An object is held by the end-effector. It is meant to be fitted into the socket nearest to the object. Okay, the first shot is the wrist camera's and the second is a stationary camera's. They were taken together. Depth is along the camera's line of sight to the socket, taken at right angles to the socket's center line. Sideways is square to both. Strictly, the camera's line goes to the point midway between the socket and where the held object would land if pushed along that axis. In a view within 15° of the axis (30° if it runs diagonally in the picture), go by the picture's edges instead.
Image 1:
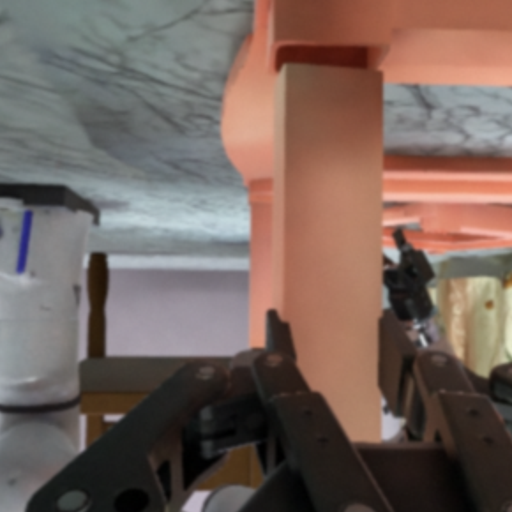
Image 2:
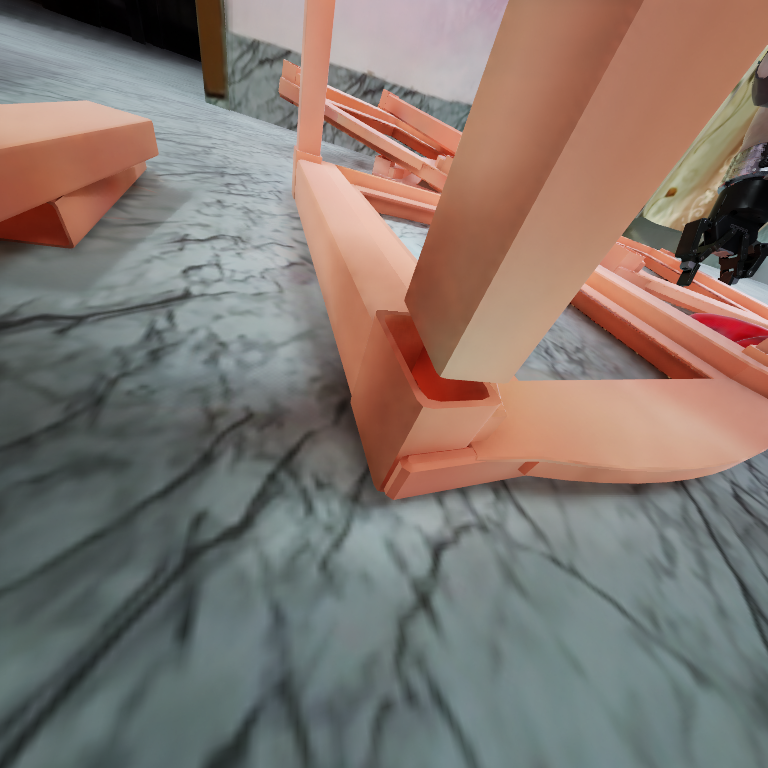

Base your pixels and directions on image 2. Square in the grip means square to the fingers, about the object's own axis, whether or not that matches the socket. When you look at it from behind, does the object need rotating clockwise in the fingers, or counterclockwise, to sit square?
counterclockwise
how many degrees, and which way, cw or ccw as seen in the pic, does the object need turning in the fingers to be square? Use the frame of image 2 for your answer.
7° ccw
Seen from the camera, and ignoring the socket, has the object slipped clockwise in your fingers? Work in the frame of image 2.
Yes
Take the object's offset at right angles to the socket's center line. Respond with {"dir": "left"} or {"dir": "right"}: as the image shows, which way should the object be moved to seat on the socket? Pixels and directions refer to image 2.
{"dir": "left"}
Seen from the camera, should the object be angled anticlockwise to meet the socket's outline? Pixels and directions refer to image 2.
Yes
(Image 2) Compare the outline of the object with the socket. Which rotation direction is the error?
Clockwise
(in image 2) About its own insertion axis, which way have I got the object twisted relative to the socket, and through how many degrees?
Clockwise, through 7 degrees.
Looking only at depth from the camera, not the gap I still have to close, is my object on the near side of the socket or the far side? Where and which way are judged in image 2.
It's on the far side.
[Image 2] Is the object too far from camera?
Yes
